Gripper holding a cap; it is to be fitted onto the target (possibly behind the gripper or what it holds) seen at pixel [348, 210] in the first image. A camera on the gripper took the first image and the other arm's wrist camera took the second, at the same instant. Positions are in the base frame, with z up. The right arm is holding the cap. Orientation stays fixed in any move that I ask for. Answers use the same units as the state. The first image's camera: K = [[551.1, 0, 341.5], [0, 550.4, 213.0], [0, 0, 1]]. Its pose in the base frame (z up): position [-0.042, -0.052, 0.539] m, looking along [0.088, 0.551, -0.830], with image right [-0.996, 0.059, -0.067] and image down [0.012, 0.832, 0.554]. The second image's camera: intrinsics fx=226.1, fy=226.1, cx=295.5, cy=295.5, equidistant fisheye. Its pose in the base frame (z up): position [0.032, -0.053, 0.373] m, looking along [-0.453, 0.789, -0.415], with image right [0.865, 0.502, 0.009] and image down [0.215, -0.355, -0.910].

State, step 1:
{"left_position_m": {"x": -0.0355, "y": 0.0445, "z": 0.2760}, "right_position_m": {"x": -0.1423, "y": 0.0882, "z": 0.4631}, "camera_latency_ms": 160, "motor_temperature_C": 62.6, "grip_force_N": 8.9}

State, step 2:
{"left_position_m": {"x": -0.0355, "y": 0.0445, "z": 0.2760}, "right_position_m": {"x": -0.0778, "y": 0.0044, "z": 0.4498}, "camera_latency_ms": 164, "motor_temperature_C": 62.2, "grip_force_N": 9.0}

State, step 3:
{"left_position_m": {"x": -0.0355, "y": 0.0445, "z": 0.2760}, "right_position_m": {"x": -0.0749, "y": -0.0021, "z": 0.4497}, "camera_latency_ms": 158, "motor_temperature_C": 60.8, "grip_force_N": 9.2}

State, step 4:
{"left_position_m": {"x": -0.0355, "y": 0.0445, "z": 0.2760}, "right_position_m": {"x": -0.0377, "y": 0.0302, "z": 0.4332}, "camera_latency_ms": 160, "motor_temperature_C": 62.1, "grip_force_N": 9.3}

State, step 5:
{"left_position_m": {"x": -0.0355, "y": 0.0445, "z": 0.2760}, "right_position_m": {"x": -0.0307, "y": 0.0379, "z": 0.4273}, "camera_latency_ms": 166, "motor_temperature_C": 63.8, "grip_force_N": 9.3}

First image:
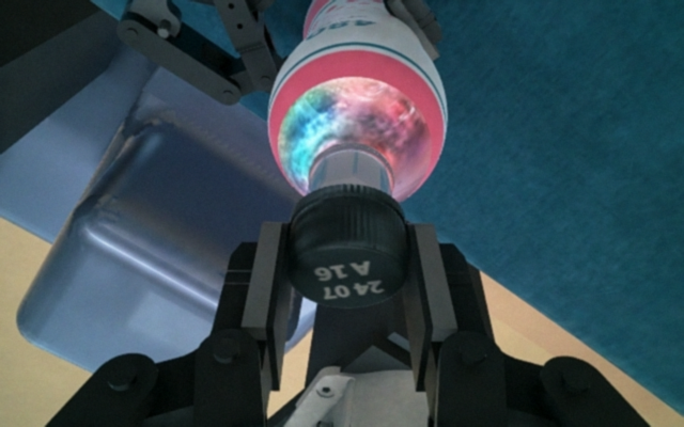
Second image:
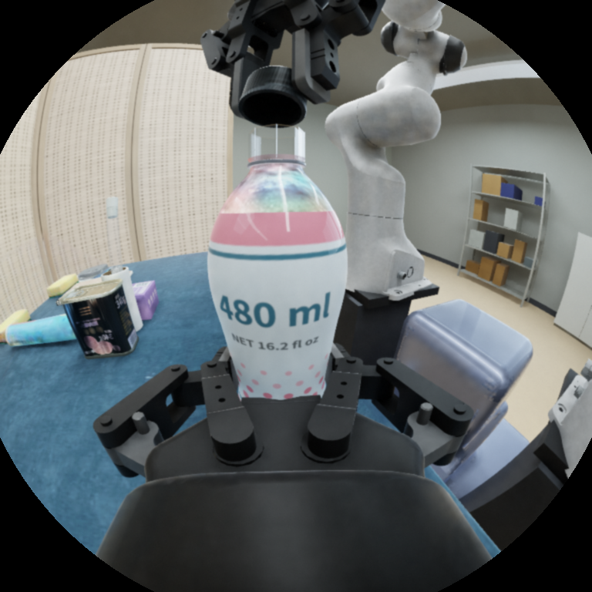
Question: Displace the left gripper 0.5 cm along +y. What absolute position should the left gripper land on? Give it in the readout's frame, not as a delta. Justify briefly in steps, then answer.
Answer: Now at {"x": -0.0355, "y": 0.0445, "z": 0.2760}
Move by {"x": 0.0000, "y": 0.0050, "z": 0.0000}
x: -0.0355 + 0.0000 = -0.0355
y: 0.0445 + 0.0050 = 0.0495
z: 0.2760 + 0.0000 = 0.2760
Final answer: {"x": -0.0355, "y": 0.0495, "z": 0.2760}
